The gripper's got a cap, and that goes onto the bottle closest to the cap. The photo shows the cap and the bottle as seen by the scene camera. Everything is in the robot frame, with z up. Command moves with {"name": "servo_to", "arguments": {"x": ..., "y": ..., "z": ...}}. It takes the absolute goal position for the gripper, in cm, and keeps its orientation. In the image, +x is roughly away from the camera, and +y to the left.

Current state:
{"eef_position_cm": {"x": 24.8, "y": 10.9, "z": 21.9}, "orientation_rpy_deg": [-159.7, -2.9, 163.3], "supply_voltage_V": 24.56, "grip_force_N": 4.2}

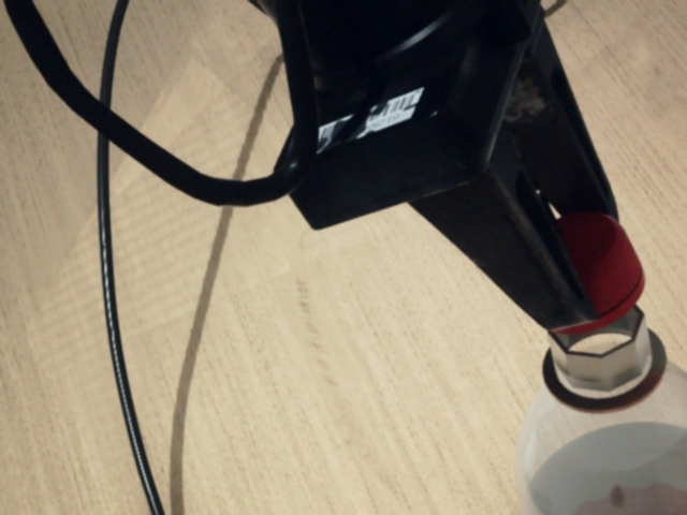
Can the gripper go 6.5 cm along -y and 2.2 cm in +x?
{"name": "servo_to", "arguments": {"x": 27.0, "y": 4.4, "z": 21.9}}
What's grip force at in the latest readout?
4.2 N
